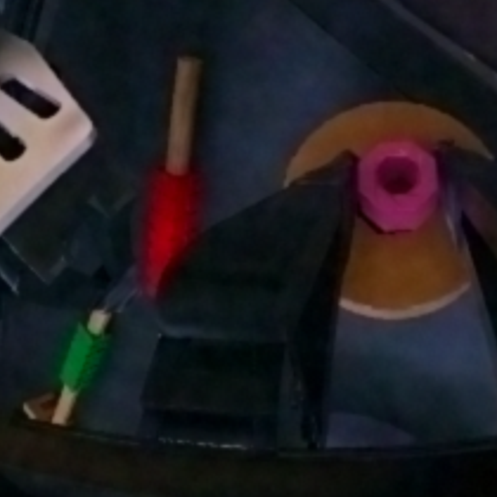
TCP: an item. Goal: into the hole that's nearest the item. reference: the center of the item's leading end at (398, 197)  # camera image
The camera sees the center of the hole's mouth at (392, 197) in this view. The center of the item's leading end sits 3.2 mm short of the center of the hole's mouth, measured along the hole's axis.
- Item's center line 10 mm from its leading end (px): (397, 180)
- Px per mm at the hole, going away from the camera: 3.3
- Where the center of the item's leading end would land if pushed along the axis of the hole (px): (398, 201)
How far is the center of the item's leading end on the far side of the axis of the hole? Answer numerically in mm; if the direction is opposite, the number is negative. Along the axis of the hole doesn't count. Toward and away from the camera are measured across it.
-1.0
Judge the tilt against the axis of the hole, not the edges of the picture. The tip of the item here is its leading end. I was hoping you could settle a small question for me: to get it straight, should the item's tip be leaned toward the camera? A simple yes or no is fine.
No
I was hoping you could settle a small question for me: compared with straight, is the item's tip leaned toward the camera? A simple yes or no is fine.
Yes
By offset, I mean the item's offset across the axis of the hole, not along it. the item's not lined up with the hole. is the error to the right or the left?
to the right
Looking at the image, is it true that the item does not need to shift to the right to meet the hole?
Yes
